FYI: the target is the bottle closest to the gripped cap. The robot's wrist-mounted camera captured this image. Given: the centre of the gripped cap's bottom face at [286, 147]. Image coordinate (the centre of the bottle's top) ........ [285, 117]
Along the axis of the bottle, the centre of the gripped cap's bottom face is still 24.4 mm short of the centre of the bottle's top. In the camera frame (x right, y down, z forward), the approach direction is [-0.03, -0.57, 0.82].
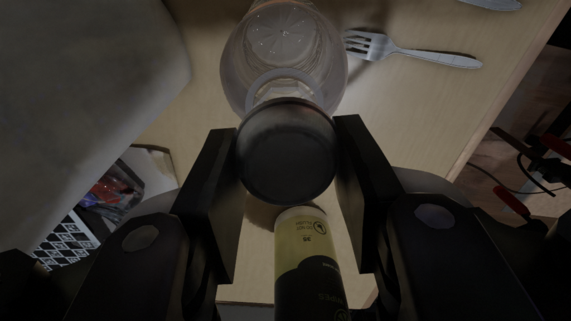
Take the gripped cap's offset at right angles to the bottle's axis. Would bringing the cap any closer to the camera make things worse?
Yes
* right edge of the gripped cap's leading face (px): [338, 143]
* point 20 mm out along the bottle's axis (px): [287, 146]
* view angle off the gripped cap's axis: 29.9 degrees
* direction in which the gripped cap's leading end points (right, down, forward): [-0.04, -0.54, 0.84]
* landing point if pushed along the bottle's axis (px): [284, 111]
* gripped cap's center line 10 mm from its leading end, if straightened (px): [287, 167]
